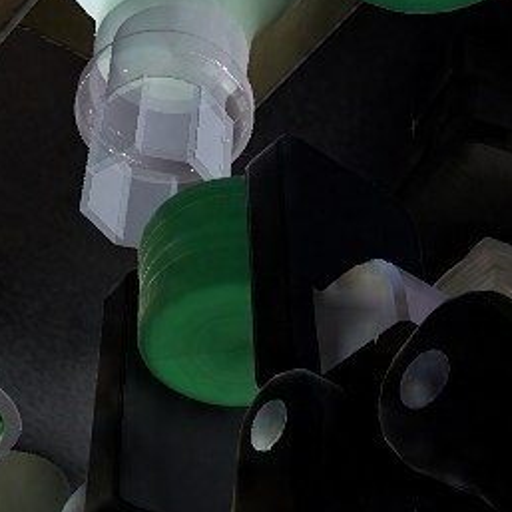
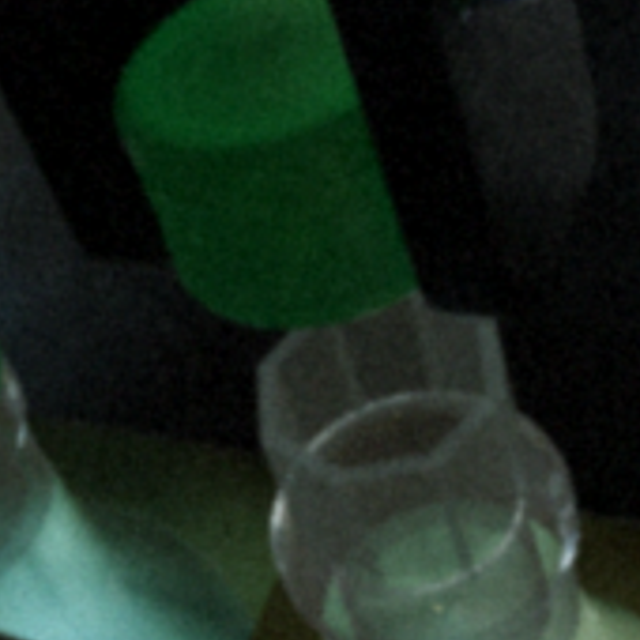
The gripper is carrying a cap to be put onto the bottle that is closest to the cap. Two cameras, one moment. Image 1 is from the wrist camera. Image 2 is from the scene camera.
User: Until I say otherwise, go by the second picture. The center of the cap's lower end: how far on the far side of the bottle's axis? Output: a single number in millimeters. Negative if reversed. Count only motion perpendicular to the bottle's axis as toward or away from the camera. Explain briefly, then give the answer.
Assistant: The second picture: leading end at [334, 228], bottle at [377, 378]
The first picture: leading end at [238, 241], bottle at [153, 201]
Let g be the gap along the axis, d the offset away from the second picture's camera, and s the offset to the right in the second picture
s ≈ 0.4 mm
In the second picture it looks 12.3 mm out along the axis: 0.68 g + 0.74 d = 12.3
In the first picture it looks 11.4 mm across the axis (right is positive): 1.0 d + 0.08 s = 11.4
Solving: g = 5.7 mm, d = 11.4 mm
Answer: 11.4
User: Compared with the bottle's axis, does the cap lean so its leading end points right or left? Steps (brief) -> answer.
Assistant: Leading end at [334, 228]
10 mm back along its center line: [299, 131]
If it were straight, that would be at [305, 133]
The difference has a component of 4.7 px left
At about 13.29 px/mm, that's 4.7 / 13.29 = 0.4 mm
Its tail end leans asin(0.4 / 10) = 2° that way, so its leading end points right
Answer: right
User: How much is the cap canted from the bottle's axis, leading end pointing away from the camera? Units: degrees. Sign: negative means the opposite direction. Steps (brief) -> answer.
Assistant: Leading end at [334, 228]
10 mm back along its center line: [299, 131]
If it were straight, that would be at [305, 133]
The difference has a component of 4.6 px away from the camera
At about 8.31 px/mm, that's 4.6 / 8.31 = 0.6 mm
Its tail end leans asin(0.6 / 10) = 3° that way, so its leading end points toward the camera
Answer: -3
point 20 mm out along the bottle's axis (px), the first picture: [139, 318]
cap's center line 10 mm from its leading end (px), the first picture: [240, 298]
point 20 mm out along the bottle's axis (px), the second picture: [316, 189]
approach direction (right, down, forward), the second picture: [0.26, 0.71, 0.65]
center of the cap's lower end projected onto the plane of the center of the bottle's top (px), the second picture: [350, 278]
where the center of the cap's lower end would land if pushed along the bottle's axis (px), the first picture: [240, 209]
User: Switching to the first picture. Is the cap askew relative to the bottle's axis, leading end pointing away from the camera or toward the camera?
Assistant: away
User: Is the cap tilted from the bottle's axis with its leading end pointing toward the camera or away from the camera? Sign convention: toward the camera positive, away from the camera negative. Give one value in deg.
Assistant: -2
